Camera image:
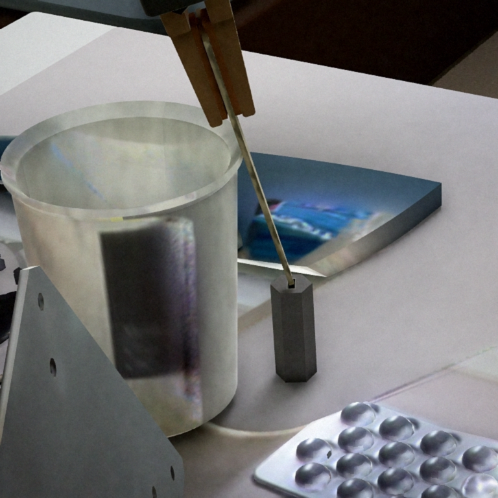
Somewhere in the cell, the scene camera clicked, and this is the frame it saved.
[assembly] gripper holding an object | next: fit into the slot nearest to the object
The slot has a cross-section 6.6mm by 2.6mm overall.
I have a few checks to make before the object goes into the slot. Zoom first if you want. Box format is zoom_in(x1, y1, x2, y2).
zoom_in(230, 210, 330, 310)
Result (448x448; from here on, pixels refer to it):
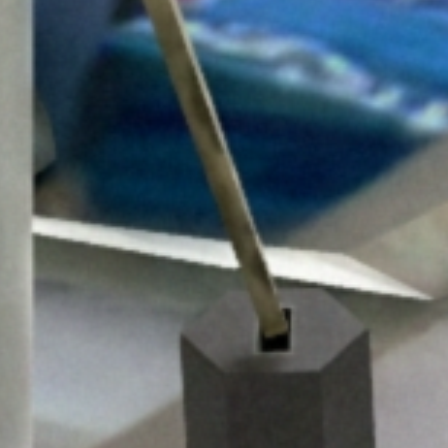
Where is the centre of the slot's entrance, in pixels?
(274, 330)
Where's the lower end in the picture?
(276, 331)
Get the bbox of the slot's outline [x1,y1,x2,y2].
[256, 308, 291, 352]
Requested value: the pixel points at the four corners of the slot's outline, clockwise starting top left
(258, 309), (291, 308), (289, 351), (256, 352)
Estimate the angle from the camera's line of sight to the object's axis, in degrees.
54
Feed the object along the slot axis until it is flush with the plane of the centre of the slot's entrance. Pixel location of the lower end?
(277, 349)
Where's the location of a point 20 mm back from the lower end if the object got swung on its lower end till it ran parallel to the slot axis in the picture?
(263, 110)
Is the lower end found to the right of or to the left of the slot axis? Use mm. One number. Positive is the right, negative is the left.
0.2
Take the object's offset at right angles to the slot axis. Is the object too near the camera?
Yes
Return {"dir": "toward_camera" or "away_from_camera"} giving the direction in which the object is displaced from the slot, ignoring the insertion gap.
{"dir": "toward_camera"}
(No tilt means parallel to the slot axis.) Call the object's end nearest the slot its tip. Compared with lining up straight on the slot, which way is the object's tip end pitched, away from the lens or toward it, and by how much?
Away from the lens, 7°
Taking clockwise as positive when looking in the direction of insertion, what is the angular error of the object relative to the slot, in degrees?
-9°
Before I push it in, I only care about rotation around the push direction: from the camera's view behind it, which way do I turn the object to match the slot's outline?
Clockwise
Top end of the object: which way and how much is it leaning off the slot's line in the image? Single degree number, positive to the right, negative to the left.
-13°
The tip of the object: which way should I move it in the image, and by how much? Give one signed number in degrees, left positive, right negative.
13°
